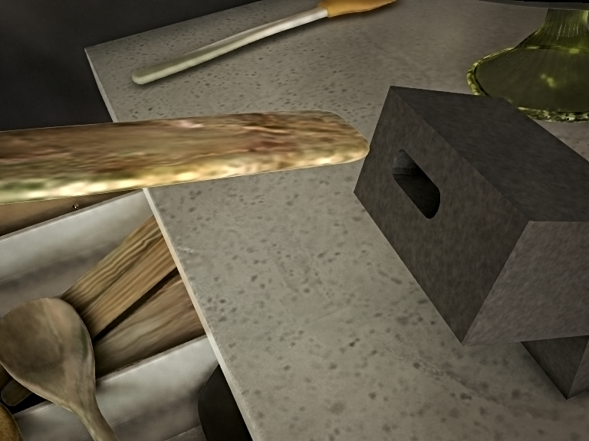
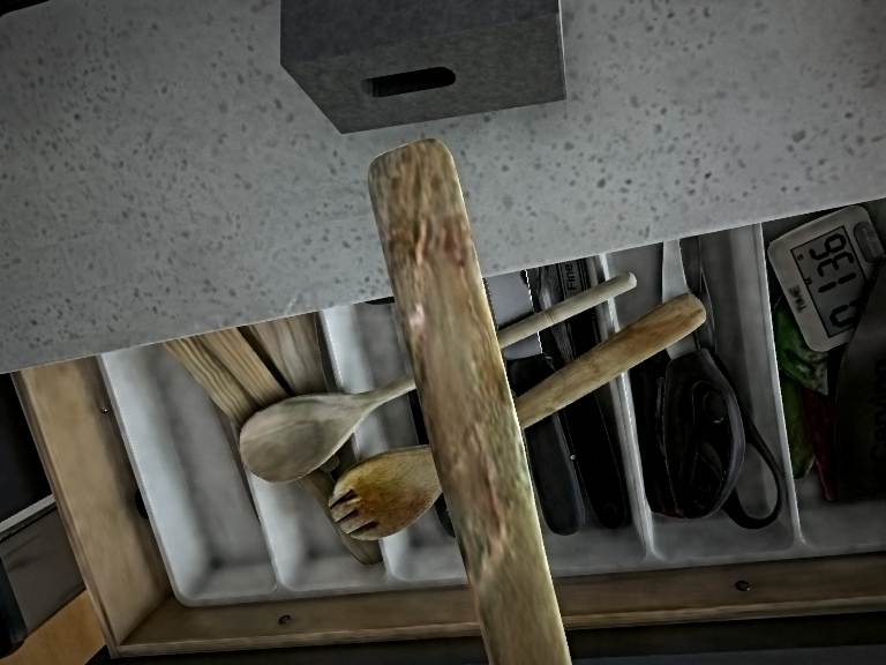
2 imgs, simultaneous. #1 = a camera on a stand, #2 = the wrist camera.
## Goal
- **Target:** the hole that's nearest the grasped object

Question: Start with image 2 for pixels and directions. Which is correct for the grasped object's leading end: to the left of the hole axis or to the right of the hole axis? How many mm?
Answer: 2 mm left
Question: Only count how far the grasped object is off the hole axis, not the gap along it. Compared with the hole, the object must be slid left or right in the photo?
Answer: Right
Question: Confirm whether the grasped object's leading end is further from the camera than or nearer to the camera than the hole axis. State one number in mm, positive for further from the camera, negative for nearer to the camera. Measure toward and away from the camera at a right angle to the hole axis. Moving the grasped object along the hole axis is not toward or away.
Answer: -19
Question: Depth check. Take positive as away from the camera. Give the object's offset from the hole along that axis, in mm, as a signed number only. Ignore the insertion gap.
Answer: -19
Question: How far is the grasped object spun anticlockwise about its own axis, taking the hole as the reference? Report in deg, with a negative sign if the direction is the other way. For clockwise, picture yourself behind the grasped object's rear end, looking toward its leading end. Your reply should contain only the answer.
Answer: -0.8
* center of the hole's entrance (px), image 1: [414, 183]
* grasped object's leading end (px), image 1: [354, 132]
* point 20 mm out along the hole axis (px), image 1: [362, 181]
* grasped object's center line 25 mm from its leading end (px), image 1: [280, 140]
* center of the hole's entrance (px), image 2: [407, 82]
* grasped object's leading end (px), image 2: [403, 145]
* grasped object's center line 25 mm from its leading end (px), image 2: [424, 228]
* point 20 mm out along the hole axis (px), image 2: [409, 141]
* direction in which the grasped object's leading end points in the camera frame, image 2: [-0.24, -0.96, 0.14]
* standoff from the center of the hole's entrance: 31 mm
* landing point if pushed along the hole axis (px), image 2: [401, 45]
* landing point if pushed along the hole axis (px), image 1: [441, 138]
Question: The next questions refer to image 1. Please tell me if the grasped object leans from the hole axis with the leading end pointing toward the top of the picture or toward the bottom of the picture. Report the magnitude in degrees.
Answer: 8.6° up
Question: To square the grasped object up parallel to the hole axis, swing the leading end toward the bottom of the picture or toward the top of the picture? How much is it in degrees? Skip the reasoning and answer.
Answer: 8.6° down
